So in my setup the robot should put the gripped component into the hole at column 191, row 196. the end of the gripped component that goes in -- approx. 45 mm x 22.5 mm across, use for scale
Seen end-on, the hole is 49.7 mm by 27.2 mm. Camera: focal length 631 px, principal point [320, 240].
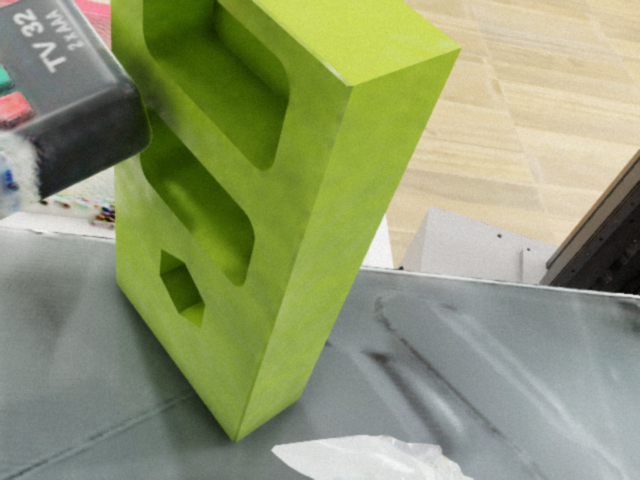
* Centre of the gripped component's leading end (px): [112, 63]
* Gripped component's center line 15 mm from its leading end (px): [55, 88]
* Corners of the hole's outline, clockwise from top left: [141, 95], [258, 227], [241, 295], [139, 171]
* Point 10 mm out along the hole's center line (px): [157, 210]
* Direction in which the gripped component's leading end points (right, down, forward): [0.82, -0.48, 0.32]
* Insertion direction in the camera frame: [0.74, -0.39, 0.55]
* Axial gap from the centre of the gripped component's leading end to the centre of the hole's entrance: 3 mm
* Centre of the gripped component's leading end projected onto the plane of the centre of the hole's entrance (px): [123, 61]
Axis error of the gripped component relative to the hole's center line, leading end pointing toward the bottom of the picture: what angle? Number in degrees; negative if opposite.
-7
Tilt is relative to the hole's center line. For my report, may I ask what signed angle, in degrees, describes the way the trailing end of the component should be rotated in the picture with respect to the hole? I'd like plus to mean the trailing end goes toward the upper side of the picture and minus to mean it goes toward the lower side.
+7°
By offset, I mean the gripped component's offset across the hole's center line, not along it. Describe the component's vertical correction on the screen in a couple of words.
Move it down
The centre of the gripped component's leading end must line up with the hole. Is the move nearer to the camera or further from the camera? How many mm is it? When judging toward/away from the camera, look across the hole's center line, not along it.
10 mm nearer
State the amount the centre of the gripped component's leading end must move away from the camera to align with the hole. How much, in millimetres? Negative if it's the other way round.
-10
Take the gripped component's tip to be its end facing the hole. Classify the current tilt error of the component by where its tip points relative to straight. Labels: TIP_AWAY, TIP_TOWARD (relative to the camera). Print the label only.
TIP_TOWARD
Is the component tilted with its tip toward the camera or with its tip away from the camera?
It's tilted 13° with its tip toward the camera.
